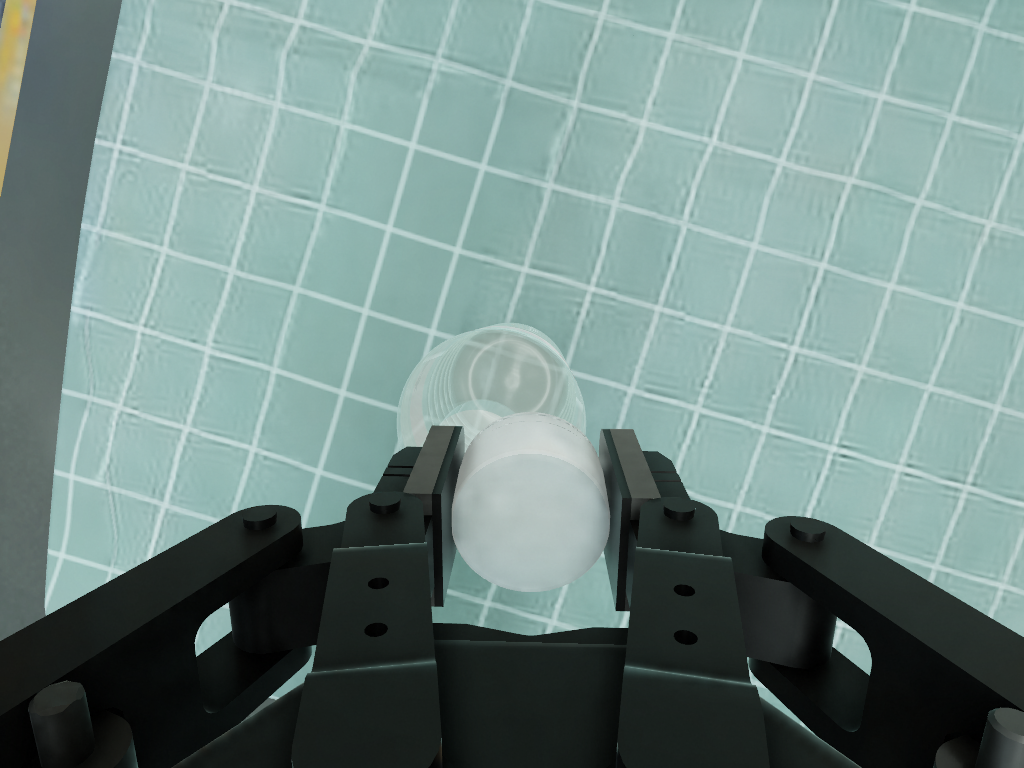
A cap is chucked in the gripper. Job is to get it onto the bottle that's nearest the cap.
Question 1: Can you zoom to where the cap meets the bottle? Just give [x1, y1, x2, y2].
[350, 330, 750, 730]
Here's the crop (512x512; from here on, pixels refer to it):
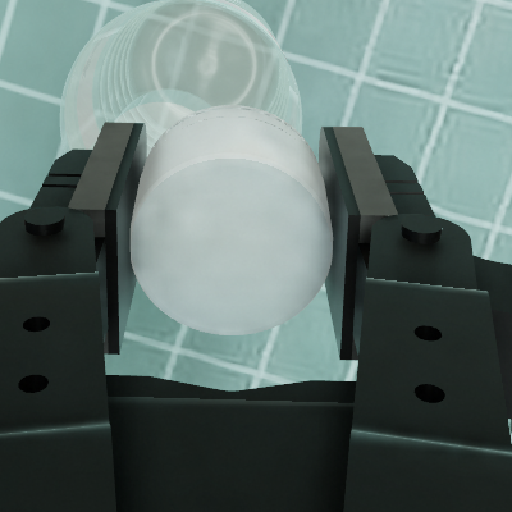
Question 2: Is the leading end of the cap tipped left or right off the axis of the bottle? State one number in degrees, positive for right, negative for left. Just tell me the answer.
0
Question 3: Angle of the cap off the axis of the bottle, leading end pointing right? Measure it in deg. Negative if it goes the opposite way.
0
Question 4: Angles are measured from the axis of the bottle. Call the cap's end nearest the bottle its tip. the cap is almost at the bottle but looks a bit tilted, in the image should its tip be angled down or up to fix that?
its tip should be angled down.
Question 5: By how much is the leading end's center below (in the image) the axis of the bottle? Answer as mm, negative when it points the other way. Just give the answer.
-2.1
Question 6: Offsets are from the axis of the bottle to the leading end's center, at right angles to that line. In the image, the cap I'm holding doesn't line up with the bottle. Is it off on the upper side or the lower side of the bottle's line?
upper
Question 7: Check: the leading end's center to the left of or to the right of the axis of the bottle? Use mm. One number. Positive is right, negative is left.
14.7
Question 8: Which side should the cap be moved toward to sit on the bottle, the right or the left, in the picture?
left
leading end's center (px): [231, 188]
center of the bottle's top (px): [160, 165]
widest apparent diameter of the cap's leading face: 180 px
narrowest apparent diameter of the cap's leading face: 162 px
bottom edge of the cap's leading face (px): [231, 268]
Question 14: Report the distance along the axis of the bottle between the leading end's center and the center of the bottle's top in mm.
Hard to tell from nearly end-on: about 15 to 35 mm. A look from the side would settle it.
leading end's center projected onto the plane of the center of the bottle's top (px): [233, 156]
